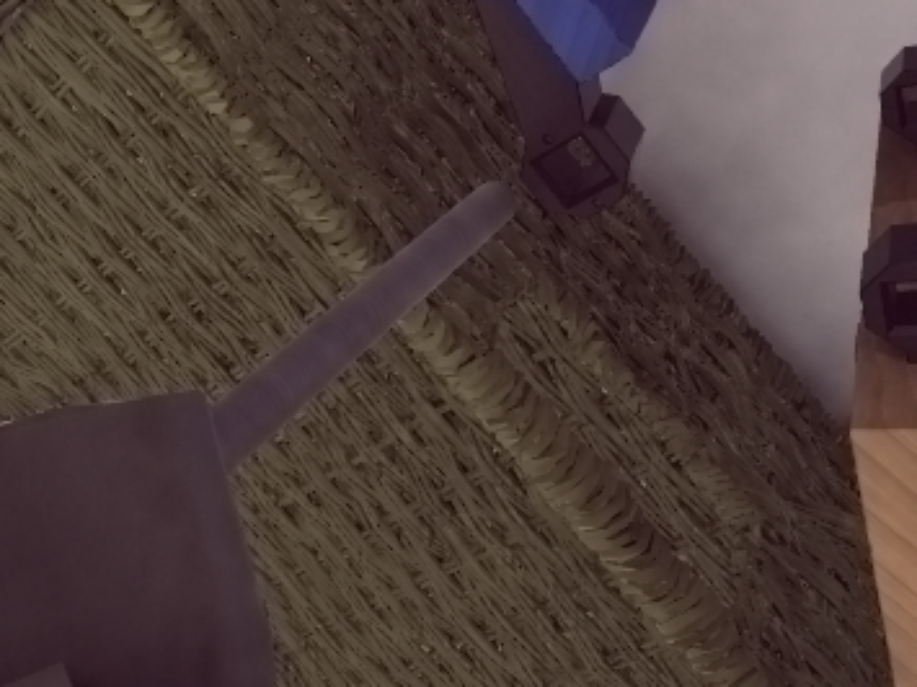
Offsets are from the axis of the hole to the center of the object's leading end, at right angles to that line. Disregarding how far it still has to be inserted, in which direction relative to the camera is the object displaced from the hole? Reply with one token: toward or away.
away
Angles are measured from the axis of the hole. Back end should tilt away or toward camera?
away
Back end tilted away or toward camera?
toward
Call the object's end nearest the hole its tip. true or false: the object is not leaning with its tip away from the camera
false
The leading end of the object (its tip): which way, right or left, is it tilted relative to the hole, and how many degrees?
Right, 8°
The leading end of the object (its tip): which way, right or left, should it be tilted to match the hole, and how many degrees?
Left, 8°
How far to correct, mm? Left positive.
-6.7 mm
